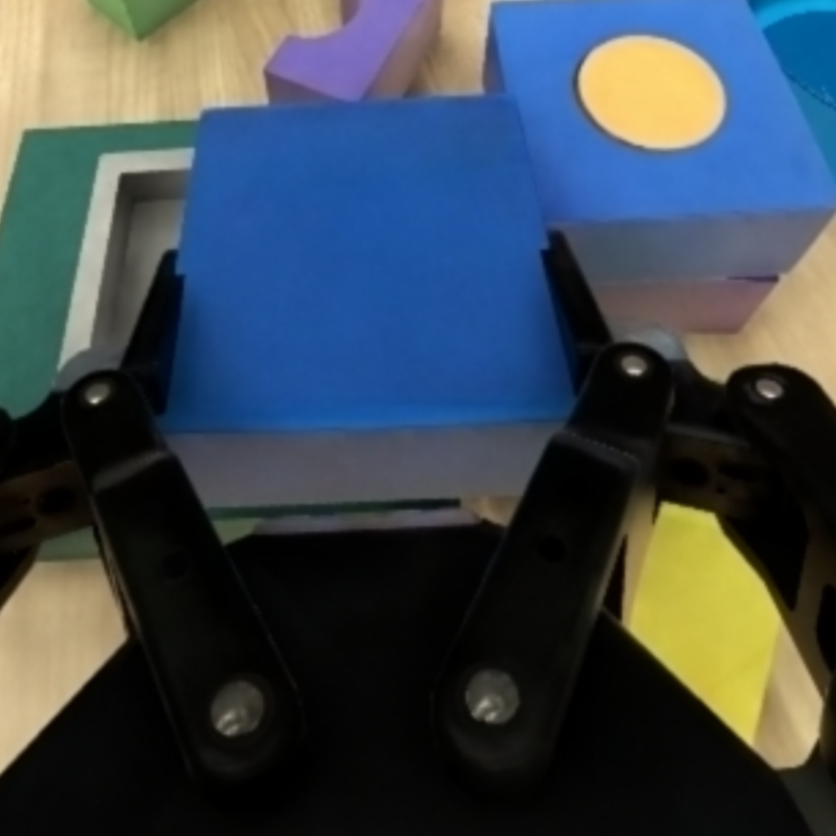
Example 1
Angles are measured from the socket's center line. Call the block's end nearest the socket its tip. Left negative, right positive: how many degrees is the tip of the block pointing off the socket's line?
-2°

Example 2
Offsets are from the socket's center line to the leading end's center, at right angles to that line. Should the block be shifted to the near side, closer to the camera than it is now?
No

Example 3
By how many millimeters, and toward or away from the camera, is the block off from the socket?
32 mm toward the camera.

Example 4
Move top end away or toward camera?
toward

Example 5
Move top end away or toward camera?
toward

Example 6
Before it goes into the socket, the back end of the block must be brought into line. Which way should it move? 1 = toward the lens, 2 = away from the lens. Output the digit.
1

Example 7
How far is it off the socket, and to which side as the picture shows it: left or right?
29 mm to the right

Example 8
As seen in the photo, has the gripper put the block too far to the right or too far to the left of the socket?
It has put it too far to the right.

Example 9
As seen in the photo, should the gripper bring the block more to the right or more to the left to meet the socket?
It should bring it more to the left.
